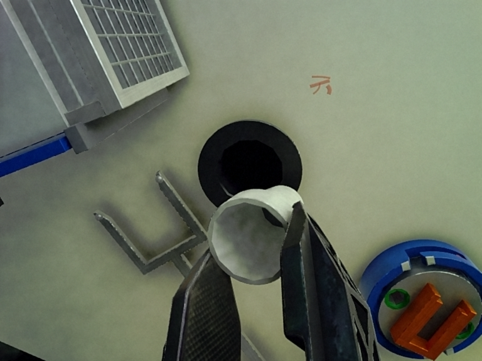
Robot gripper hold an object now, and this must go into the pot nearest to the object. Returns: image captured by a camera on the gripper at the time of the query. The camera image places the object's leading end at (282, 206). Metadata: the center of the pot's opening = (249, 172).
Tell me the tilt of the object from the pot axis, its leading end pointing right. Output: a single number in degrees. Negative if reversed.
17

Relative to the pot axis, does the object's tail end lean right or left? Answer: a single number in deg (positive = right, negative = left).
-17

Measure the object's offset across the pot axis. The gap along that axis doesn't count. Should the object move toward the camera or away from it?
toward

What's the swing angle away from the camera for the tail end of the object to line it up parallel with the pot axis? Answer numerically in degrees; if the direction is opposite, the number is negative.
6

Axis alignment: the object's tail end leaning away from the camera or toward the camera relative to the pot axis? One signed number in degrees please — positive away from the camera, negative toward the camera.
-6
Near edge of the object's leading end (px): (284, 185)
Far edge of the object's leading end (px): (280, 227)
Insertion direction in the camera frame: [0.07, -0.35, 0.93]
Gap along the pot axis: 13.2 mm
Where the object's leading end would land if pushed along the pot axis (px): (281, 195)
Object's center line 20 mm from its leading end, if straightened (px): (283, 227)
